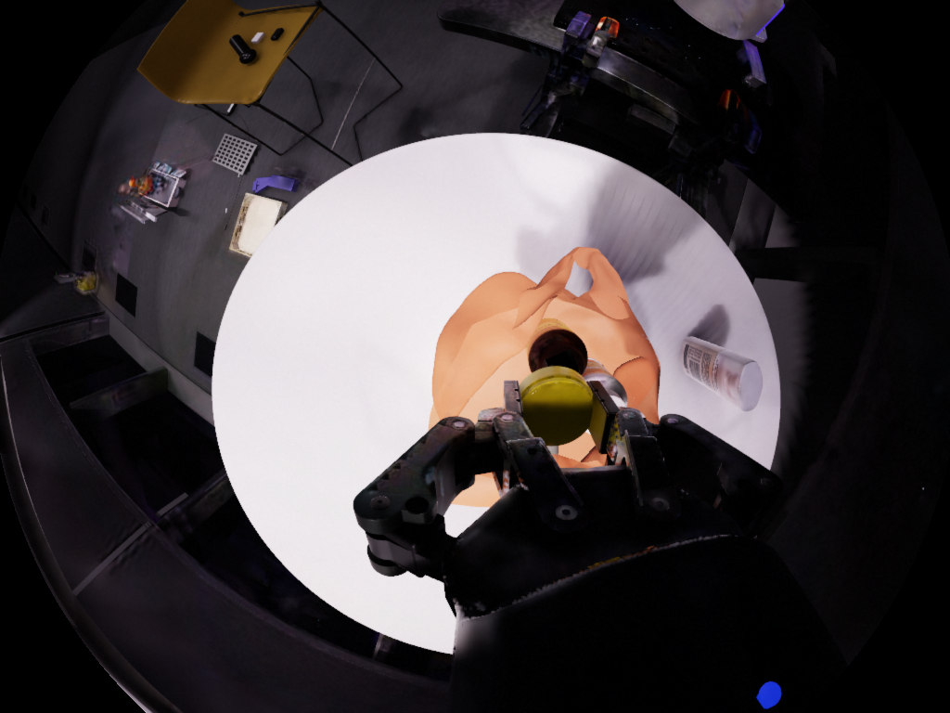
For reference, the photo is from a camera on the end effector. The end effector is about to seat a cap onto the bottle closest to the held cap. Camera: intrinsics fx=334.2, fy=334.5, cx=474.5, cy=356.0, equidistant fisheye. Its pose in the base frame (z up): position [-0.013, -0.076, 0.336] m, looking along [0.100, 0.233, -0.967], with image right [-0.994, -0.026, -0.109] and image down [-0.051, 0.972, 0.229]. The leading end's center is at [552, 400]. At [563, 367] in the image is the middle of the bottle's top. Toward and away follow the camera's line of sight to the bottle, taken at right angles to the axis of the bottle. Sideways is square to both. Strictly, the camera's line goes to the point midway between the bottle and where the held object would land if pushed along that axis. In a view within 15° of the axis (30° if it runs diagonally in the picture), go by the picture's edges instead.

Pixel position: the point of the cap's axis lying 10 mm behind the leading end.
[555, 411]
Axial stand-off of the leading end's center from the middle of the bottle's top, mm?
76.8 mm
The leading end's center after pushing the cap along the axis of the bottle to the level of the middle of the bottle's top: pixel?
[540, 363]
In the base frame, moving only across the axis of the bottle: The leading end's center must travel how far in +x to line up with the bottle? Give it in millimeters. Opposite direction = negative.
-17.1
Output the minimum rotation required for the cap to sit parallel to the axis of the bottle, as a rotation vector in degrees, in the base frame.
[12, 3, 0]
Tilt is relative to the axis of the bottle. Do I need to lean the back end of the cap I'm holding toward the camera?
Yes.
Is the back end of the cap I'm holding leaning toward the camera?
No.
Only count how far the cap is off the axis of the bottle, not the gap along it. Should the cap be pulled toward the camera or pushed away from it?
pushed
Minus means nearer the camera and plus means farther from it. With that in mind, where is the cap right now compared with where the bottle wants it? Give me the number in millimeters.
-10.1 mm
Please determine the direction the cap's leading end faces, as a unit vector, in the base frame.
[0.06, -0.20, -0.98]
